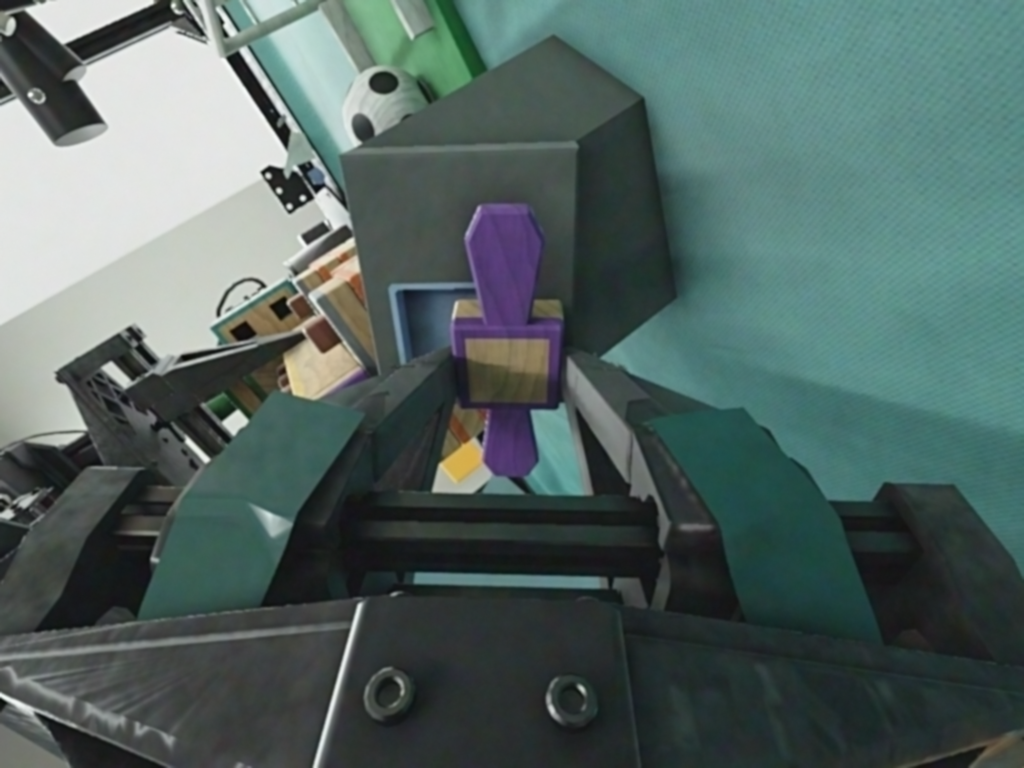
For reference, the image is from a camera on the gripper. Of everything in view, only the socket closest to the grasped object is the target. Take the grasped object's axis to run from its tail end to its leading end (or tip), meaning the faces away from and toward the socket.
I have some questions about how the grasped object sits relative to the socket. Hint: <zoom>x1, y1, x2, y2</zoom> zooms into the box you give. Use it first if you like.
<zoom>310, 180, 660, 530</zoom>
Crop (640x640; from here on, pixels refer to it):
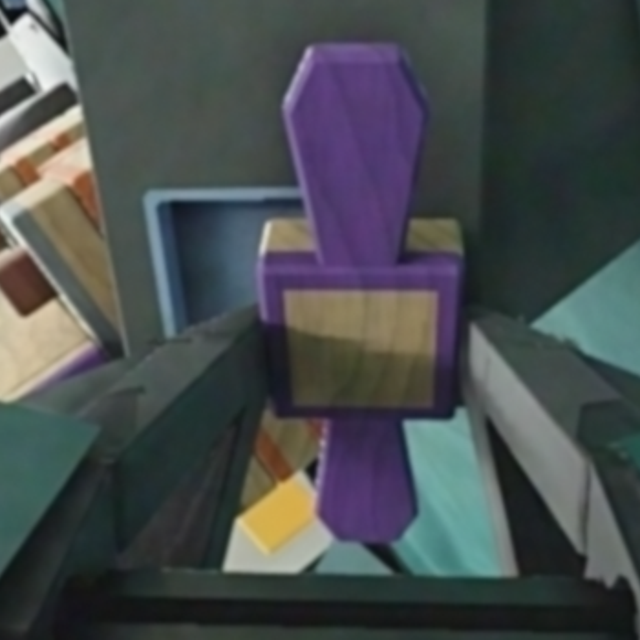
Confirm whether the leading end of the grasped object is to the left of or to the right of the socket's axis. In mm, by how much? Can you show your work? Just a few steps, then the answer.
Leading end at (365, 295), socket at (263, 289)
Gap along the axis ≈ 4.4 mm
Pushed straight in, it lands at (366, 284)
Its miss has a component of 100.3 px to the right
Scale that way ≈ 5.65 px/mm
Offset = 100.3 / 5.65 = 17.8 mm
=> right, 17.8 mm
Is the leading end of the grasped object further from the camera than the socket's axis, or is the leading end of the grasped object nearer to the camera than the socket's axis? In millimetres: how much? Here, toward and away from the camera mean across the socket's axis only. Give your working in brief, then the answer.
Leading end at (365, 295), socket at (263, 289)
Gap along the axis ≈ 4.4 mm
Pushed straight in, it lands at (366, 284)
Its miss has a component of 24.5 px nearer to the camera
Scale that way ≈ 5.06 px/mm
Offset = 24.5 / 5.06 = 4.8 mm
=> nearer, 4.8 mm
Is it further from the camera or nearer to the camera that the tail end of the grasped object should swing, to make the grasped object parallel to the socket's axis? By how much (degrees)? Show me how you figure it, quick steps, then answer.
If it were straight, the grasped object would be seen about 26° from end-on
It's seen about 35° from end-on
Its tail end leans 35 - 26 = 9° further from the camera, so its leading end points nearer to the camera
=> nearer, 9°
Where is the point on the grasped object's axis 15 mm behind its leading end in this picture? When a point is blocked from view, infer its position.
(361, 348)
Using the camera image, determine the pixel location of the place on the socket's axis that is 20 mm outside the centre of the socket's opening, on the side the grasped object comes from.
(247, 344)
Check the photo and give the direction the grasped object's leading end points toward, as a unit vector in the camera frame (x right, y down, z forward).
[0.03, -0.63, 0.77]
